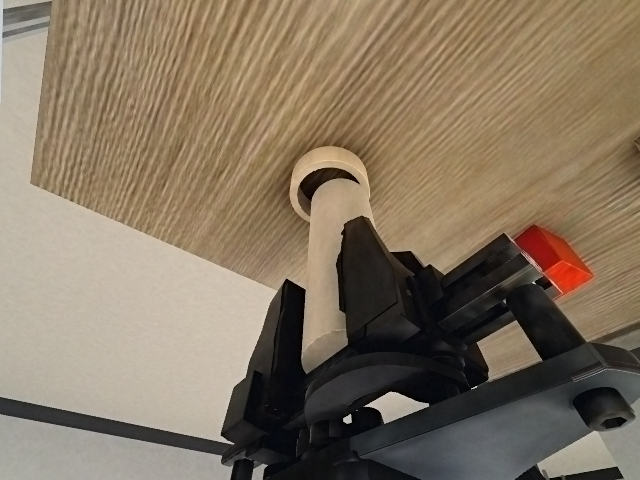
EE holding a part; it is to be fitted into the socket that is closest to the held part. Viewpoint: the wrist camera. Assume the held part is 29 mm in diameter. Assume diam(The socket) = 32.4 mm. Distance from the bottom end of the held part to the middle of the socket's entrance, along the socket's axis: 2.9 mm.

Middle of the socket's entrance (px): (329, 196)
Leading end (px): (339, 204)
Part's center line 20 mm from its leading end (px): (341, 225)
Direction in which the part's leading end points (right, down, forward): [0.01, -0.57, 0.82]
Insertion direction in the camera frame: [0.02, -0.67, 0.74]
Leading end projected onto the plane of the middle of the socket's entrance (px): (339, 201)
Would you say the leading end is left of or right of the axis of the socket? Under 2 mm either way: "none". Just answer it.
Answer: Right
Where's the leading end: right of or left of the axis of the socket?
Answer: Right
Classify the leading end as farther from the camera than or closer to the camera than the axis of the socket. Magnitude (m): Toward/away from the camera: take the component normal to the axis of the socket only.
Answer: Farther, 0.0033 m
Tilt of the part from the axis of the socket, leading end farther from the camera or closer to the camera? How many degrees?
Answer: Farther, 7°
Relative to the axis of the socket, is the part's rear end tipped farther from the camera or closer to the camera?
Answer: Closer
